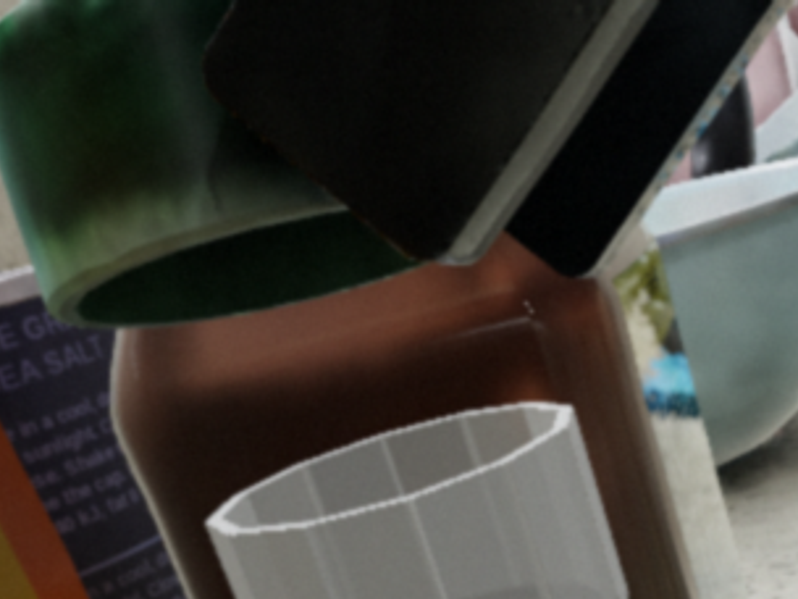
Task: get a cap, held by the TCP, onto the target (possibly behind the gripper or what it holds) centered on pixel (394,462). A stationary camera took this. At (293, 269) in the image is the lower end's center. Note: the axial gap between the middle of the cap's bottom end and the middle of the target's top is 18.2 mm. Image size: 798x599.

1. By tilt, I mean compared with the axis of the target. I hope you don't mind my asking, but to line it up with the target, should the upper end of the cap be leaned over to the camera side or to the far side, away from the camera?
Camera side

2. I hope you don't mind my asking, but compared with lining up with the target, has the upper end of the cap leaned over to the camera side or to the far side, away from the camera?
Far side

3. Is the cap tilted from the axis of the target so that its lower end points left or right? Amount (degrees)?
left, 2°

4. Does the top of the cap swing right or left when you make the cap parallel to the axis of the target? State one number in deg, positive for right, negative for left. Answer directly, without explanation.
-2

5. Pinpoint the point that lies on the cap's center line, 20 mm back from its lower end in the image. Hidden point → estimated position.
(217, 31)

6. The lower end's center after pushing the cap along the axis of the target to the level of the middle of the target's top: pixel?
(365, 470)

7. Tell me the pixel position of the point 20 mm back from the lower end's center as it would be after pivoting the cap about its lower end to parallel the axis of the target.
(204, 21)

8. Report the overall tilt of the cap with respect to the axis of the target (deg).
13°
